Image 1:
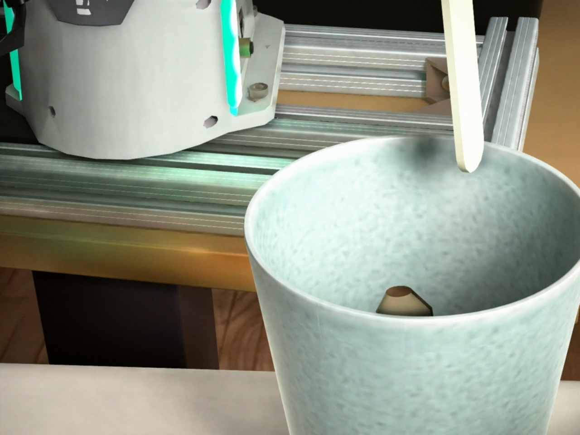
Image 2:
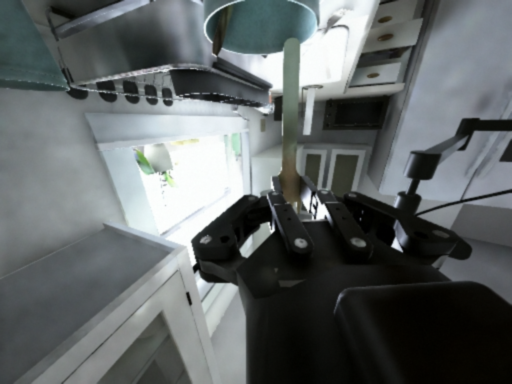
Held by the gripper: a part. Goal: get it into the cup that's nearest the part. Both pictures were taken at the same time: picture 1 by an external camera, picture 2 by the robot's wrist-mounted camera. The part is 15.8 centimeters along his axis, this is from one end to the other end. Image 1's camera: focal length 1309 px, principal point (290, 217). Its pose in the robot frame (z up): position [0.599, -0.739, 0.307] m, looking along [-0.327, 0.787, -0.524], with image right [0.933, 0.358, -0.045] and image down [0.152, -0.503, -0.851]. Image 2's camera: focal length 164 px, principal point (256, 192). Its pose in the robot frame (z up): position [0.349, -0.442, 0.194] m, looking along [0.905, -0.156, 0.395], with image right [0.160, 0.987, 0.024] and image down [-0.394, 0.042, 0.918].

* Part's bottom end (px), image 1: (472, 168)
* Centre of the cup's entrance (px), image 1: (417, 216)
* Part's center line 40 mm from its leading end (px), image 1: (459, 27)
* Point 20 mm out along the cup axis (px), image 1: (418, 147)
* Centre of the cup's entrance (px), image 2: (260, 34)
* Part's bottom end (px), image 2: (292, 38)
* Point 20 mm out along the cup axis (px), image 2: (261, 64)
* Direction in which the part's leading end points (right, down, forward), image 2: [-0.03, -0.96, -0.28]
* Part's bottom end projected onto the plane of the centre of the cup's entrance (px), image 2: (292, 35)
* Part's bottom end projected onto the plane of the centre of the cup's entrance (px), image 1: (471, 174)
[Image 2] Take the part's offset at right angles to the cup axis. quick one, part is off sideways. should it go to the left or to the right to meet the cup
to the left
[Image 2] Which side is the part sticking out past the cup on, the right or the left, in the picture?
right
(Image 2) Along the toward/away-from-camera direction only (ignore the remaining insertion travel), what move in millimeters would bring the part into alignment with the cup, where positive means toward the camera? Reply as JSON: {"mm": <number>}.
{"mm": 6.3}
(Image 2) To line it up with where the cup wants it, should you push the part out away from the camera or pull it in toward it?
Pull in
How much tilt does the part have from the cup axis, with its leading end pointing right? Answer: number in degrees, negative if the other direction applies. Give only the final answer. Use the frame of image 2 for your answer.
-1
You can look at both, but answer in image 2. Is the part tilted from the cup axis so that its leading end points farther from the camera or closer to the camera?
Farther
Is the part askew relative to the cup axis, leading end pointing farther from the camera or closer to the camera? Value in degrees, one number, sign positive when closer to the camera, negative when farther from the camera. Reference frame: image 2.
-7
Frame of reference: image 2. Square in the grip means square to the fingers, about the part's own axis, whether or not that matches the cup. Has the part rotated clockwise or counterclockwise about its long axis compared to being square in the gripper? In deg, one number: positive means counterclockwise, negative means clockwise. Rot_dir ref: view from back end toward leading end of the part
1
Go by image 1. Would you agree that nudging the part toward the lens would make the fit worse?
No
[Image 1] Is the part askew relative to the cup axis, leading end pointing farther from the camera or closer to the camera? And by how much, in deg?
Closer, 3°
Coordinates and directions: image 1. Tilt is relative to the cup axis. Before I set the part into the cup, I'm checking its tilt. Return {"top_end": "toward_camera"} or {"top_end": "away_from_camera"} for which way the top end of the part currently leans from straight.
{"top_end": "away_from_camera"}
